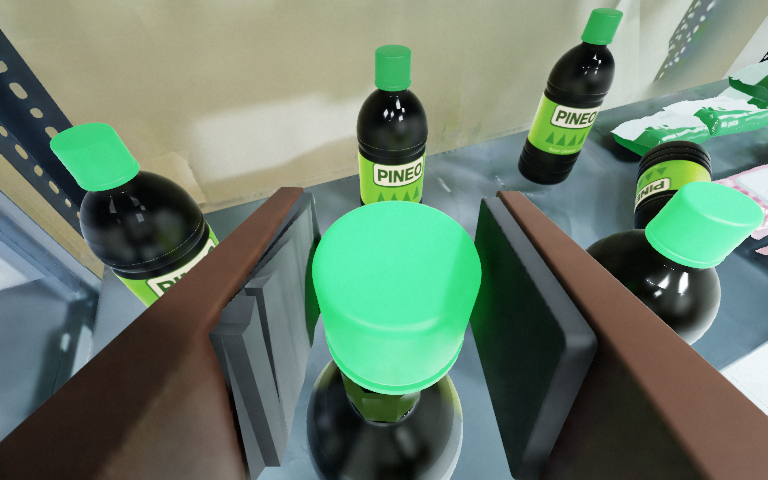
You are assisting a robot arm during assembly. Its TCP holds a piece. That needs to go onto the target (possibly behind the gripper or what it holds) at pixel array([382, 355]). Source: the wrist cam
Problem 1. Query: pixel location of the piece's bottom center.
[394, 323]
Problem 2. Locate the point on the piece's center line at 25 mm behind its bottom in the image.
[396, 255]
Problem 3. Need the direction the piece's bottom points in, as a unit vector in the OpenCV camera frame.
[0.01, 0.65, 0.76]
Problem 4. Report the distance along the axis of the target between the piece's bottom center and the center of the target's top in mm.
24.7 mm
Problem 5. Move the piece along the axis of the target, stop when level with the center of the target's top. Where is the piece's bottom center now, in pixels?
[392, 367]
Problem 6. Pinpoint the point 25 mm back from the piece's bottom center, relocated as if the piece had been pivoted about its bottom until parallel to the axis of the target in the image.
[396, 251]
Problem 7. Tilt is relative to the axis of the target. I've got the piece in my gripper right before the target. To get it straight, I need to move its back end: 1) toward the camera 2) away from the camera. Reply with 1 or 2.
2
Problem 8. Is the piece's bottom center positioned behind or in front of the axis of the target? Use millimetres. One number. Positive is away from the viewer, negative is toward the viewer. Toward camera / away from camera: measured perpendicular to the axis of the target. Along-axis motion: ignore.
-3.2
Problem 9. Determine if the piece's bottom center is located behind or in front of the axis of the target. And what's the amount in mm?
In front, 3.2 mm
